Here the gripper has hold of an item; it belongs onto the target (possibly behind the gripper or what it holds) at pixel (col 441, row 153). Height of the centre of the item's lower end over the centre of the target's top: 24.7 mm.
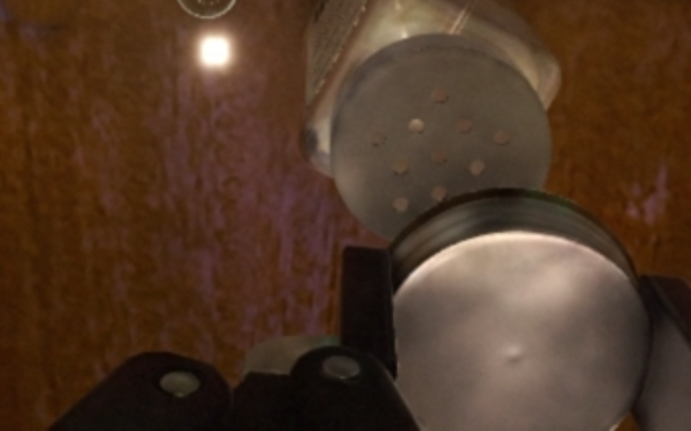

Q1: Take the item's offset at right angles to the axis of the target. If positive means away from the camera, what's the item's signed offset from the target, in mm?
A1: +18 mm
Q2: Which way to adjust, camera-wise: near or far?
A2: Near.
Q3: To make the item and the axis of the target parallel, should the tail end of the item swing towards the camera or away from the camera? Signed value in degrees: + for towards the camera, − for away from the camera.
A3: 1
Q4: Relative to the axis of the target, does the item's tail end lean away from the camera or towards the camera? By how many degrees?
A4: 1° away
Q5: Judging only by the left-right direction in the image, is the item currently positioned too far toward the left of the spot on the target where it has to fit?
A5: No
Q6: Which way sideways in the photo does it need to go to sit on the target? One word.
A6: left
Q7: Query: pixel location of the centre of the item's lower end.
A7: (502, 307)
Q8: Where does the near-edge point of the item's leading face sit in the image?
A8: (466, 190)
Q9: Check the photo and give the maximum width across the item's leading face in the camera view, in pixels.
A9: 273
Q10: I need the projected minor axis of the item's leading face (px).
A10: 234
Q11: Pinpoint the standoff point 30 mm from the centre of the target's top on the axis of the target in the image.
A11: (463, 230)
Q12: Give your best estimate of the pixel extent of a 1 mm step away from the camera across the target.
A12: 5.1
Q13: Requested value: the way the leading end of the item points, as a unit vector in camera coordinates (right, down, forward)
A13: [0.03, -0.30, 0.95]
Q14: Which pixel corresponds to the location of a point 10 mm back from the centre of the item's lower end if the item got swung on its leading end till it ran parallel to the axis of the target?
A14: (513, 342)
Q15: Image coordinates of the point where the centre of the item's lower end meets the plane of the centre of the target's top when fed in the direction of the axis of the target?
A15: (479, 236)
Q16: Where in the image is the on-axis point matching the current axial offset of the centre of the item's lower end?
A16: (459, 214)
